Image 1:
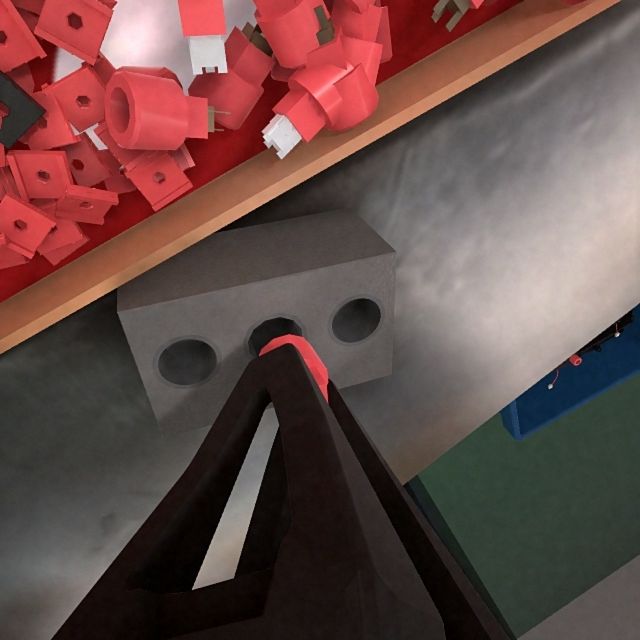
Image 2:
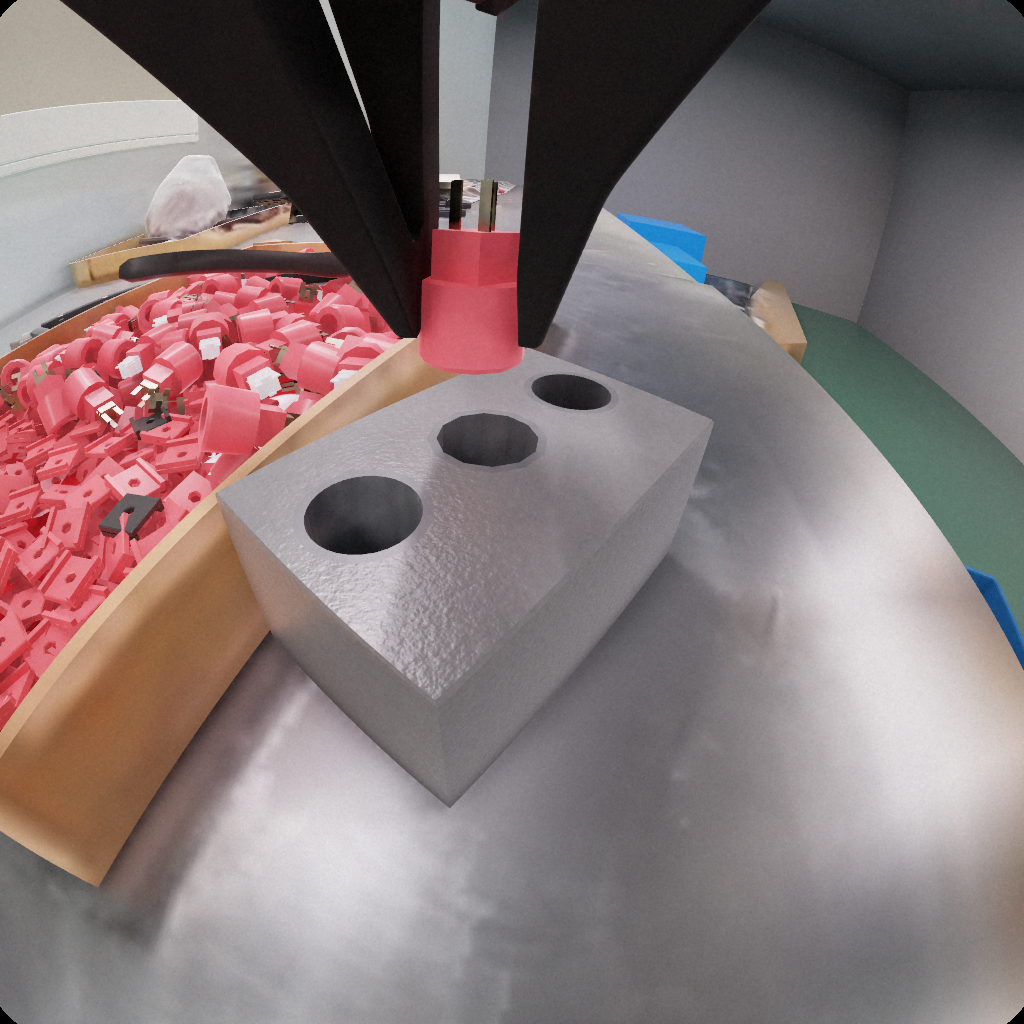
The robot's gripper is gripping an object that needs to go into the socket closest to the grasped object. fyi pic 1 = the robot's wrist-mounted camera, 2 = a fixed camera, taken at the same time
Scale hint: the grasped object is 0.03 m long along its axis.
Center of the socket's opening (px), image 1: (275, 341)
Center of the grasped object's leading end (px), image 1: (283, 358)
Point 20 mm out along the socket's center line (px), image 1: (293, 380)
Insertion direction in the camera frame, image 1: [-0.32, -0.54, 0.78]
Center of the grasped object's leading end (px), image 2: (471, 359)
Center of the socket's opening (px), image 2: (487, 437)
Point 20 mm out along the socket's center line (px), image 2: (494, 330)
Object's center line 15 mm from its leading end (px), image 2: (475, 270)
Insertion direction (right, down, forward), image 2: [-0.07, 0.76, 0.64]
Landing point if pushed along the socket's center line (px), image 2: (468, 431)
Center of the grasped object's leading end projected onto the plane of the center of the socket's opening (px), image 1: (272, 331)
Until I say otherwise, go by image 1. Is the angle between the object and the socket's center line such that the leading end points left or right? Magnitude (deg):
4° left
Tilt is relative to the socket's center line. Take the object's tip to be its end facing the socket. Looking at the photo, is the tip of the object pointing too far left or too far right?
It's pointing too far left.
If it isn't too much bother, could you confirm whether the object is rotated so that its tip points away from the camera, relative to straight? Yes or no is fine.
Yes
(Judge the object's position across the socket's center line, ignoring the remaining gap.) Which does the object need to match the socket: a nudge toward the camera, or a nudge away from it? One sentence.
It needs a nudge away from the camera.
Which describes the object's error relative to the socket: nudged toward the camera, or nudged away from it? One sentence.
It's nudged toward the camera.
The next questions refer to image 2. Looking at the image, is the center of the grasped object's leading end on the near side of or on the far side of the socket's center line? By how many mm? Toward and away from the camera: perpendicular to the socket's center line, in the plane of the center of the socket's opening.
2 mm to the far side
